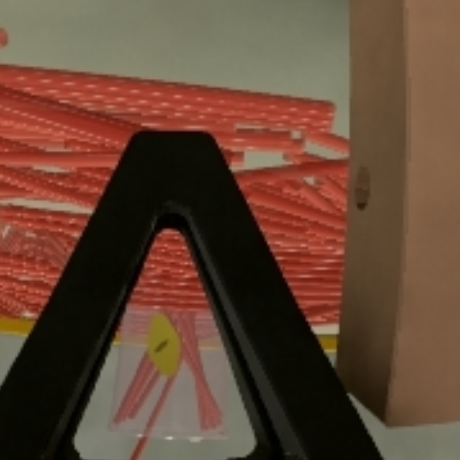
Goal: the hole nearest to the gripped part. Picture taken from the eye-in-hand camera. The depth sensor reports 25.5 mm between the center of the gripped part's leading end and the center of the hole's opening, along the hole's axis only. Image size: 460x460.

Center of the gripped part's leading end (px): (229,165)
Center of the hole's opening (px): (362,187)
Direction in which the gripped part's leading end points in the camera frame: [0.96, 0.27, -0.11]
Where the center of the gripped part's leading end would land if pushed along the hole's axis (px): (360,172)

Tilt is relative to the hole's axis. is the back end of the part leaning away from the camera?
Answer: yes

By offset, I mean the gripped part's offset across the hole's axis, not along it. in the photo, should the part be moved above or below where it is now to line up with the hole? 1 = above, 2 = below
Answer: 2

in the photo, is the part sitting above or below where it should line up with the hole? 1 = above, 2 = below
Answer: 1

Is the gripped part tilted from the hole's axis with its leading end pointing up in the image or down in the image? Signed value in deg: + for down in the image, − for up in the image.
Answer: 12

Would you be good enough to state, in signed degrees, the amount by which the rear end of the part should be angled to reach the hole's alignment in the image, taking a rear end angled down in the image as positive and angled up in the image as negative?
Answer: +12°
